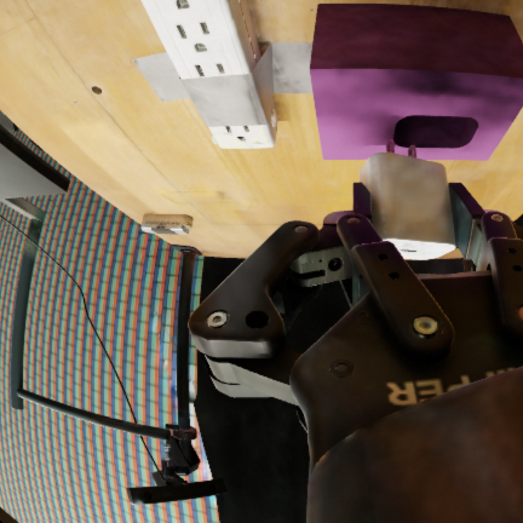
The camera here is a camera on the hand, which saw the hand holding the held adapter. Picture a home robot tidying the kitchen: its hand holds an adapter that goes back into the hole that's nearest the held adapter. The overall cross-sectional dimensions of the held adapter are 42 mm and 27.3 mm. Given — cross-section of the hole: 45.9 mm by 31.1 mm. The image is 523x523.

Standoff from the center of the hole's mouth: 8.2 mm
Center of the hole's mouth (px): [435, 133]
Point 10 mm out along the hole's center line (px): [437, 148]
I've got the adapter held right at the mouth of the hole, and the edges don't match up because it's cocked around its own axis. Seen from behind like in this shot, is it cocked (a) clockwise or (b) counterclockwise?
a
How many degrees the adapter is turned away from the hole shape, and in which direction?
20.2° clockwise
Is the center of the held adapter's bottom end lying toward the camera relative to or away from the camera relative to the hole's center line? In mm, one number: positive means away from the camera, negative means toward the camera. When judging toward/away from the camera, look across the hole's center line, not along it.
-6.0
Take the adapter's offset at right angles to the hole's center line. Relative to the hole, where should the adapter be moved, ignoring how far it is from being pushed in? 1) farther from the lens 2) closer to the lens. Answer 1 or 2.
1
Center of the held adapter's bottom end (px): [400, 143]
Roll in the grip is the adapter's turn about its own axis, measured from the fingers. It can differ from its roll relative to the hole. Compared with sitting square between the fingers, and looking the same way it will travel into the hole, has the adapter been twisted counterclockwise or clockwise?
clockwise
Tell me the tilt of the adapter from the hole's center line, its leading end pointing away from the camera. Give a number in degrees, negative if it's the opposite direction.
1.4
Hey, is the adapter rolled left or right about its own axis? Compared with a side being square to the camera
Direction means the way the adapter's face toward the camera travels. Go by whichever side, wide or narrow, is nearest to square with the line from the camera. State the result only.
Right
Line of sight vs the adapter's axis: 56.3°
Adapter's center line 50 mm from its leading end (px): [407, 235]
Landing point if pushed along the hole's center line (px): [399, 130]
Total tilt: 1.4°
